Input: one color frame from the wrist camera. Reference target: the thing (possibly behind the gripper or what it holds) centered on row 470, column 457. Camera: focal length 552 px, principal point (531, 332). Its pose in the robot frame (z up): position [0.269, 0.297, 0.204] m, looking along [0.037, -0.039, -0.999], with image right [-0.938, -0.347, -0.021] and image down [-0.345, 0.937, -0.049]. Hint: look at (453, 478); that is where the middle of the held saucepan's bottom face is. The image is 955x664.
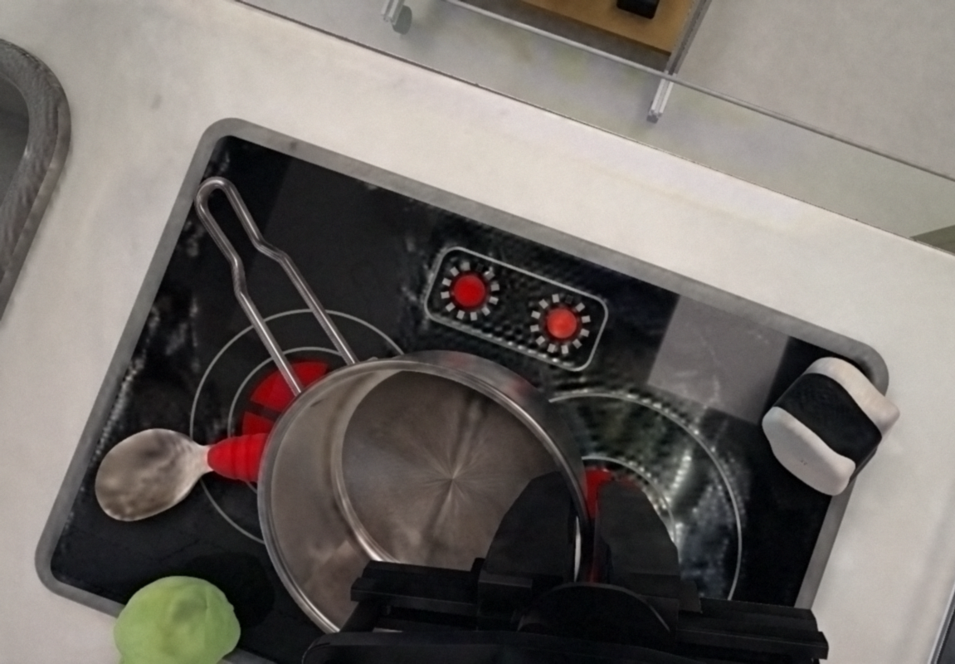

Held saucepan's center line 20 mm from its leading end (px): (430, 510)
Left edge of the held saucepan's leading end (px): (333, 467)
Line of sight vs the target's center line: 14.1 degrees
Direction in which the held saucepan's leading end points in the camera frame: [0.19, -0.22, 0.96]
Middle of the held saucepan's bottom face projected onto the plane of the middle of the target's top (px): (463, 463)
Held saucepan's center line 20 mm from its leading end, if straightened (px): (442, 492)
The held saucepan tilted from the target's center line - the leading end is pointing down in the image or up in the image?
Up
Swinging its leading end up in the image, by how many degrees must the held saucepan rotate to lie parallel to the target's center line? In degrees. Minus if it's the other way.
-15.8
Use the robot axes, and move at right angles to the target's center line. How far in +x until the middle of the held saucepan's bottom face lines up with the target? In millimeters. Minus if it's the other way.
1.3
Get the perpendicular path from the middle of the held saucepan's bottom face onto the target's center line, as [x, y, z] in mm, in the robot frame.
[1.3, 3.2, 0.0]
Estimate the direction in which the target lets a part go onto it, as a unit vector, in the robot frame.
[0.00, 0.00, -1.00]
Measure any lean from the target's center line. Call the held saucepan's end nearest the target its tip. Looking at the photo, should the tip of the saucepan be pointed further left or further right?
It should be pointed further left.
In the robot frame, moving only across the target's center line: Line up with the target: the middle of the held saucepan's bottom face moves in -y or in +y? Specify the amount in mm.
3.2 mm +y
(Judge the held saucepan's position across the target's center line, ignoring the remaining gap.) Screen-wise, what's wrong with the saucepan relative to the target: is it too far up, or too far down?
It's too far up on the screen.
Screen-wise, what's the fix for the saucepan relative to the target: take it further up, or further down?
Take it further down on the screen.
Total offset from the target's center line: 3.4 mm
